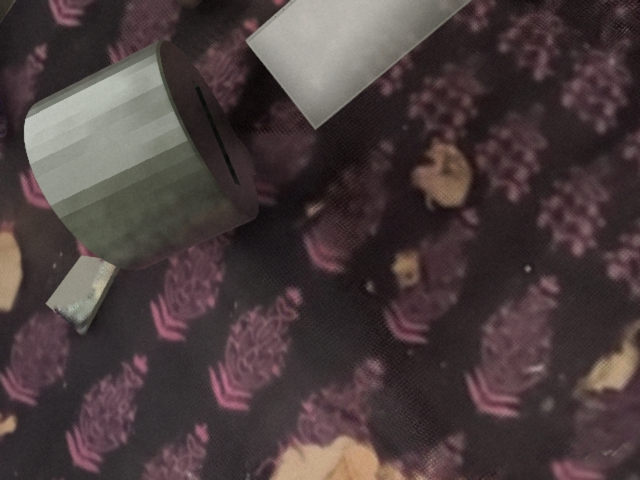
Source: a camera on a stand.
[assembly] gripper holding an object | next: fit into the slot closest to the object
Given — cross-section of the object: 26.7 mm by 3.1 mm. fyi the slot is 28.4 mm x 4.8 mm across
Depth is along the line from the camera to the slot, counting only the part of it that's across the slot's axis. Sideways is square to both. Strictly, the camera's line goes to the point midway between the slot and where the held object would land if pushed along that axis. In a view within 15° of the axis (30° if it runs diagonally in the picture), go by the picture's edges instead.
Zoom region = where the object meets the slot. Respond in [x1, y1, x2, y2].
[170, 0, 550, 380]
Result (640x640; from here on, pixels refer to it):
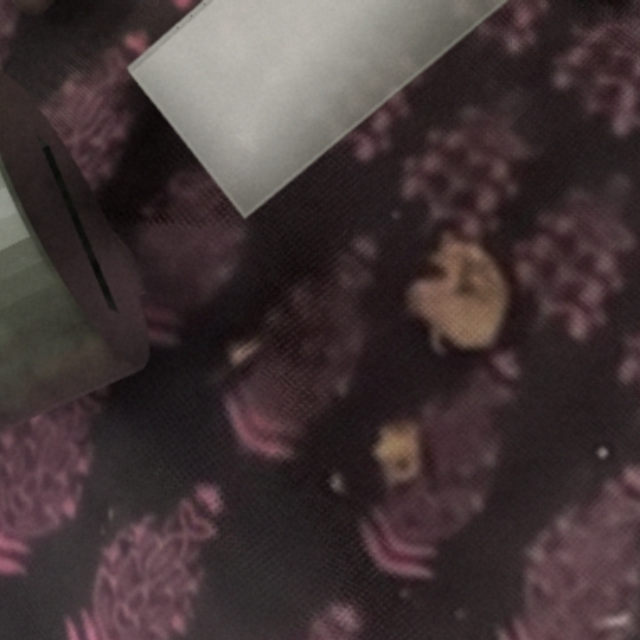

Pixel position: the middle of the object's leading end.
[187, 146]

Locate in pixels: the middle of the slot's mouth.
[78, 224]

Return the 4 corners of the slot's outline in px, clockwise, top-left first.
[35, 133], [48, 145], [119, 313], [109, 308]

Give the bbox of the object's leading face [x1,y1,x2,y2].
[126, 67, 244, 220]

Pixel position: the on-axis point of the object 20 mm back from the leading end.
[294, 55]

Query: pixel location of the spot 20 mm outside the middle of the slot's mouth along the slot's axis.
[199, 167]

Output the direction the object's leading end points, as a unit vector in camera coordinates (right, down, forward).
[-0.78, 0.62, 0.10]

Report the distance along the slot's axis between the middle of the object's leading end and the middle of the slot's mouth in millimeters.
20 mm

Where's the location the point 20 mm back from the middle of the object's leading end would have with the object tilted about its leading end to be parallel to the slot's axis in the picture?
[313, 86]

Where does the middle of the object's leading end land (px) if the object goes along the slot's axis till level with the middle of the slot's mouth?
[68, 203]

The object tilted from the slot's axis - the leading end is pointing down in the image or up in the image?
Down

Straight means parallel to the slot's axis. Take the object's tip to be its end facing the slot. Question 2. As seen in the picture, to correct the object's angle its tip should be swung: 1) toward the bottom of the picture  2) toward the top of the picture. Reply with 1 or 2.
2

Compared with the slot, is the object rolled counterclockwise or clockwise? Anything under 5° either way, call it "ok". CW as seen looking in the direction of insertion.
Counterclockwise

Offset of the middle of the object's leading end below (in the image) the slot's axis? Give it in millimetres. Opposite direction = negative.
-3
